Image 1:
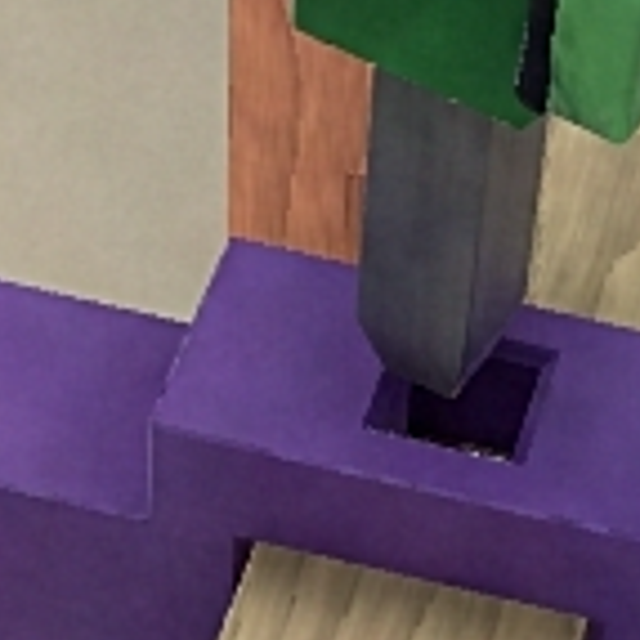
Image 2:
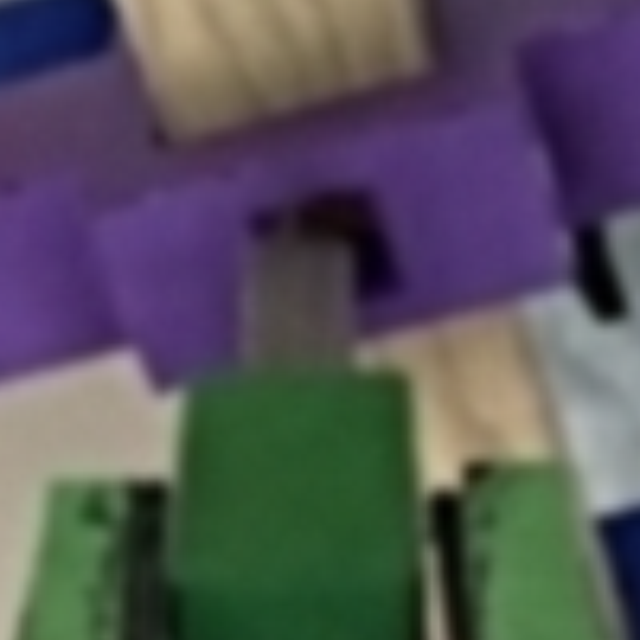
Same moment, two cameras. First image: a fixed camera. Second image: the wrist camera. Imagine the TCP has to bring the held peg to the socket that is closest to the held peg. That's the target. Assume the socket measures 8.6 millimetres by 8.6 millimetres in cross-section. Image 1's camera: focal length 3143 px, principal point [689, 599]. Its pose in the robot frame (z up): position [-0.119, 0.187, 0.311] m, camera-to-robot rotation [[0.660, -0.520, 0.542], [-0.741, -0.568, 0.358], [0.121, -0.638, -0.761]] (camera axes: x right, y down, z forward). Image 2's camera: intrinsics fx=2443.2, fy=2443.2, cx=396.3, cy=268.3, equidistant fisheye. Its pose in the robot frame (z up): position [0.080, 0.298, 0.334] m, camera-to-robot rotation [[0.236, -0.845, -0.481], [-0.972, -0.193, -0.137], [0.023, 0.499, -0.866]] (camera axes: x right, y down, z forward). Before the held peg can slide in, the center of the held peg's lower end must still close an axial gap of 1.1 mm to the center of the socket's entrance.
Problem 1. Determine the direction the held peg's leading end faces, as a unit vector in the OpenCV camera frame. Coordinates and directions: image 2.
[-0.03, -0.50, 0.87]

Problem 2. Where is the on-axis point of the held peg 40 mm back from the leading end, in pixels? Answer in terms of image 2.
[300, 561]

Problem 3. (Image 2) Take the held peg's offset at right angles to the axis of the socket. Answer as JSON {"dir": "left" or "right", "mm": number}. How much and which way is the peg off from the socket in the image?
{"dir": "left", "mm": 2.1}

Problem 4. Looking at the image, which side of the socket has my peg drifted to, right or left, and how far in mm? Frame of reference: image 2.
Left, 2.1 mm

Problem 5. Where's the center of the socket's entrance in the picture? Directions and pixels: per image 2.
[329, 251]

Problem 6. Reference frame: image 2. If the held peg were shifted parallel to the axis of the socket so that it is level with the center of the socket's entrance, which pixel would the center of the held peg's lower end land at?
[302, 251]

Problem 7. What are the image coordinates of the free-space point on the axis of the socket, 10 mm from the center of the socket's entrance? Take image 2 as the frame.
[329, 317]

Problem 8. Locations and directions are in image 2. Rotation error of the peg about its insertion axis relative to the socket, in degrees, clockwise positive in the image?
+16

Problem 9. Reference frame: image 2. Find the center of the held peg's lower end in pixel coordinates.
[302, 258]

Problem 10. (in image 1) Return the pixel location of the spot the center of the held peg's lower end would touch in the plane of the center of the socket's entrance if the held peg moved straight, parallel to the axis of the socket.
[434, 374]

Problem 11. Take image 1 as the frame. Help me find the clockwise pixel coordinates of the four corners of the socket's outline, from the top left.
[410, 322], [550, 355], [517, 457], [372, 423]

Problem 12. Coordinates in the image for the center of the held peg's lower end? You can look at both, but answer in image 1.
[436, 362]

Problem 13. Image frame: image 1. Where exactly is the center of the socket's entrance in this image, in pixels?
[462, 388]

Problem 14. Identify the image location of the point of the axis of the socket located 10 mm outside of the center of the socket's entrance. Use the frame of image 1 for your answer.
[473, 276]
